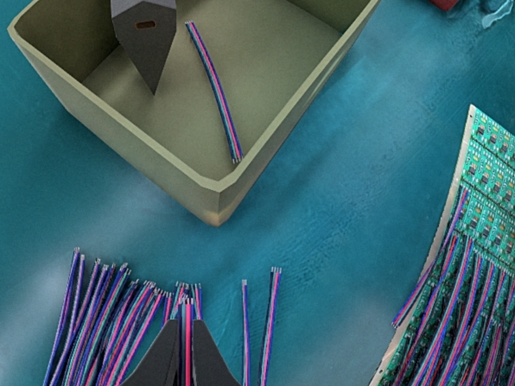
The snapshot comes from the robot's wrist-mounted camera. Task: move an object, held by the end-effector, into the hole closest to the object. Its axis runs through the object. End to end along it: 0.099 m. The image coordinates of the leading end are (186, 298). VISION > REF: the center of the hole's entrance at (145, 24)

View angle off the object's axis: 82°
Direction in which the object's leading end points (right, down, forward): [0.02, -0.90, 0.43]
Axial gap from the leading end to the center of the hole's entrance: 109 mm
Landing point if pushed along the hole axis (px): (144, 20)
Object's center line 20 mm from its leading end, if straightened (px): (196, 358)
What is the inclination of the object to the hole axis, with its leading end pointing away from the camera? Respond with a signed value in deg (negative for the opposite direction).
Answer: 11
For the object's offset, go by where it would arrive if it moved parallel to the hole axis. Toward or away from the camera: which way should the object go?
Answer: Away from the camera
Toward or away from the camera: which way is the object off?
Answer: Toward the camera
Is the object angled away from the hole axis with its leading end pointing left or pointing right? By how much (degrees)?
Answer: Right, 11°
